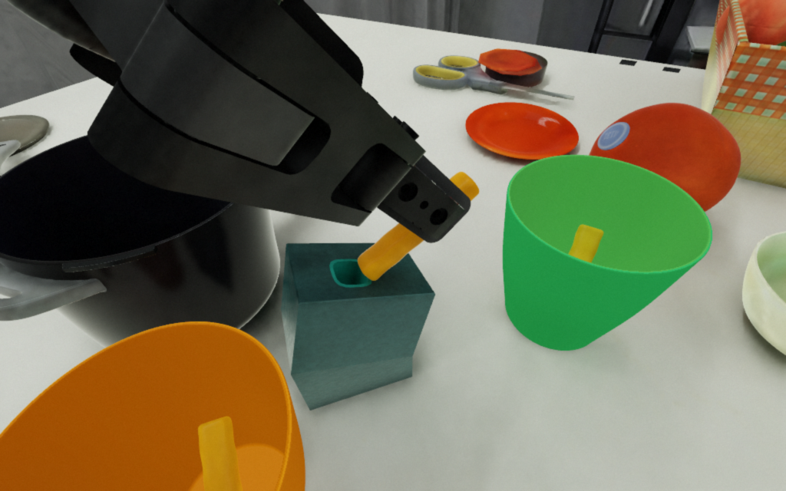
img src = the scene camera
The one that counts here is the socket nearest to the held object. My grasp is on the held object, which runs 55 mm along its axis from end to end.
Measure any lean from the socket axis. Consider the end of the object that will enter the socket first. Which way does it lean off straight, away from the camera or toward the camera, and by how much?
Toward the camera, 17°
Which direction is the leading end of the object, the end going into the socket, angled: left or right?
left
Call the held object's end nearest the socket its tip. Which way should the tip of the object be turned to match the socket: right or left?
Right
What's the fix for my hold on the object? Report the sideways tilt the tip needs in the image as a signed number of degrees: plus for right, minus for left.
36°
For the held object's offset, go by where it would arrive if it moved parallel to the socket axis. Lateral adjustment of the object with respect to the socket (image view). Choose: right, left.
Left
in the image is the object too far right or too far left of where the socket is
too far right
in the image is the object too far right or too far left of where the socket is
too far right
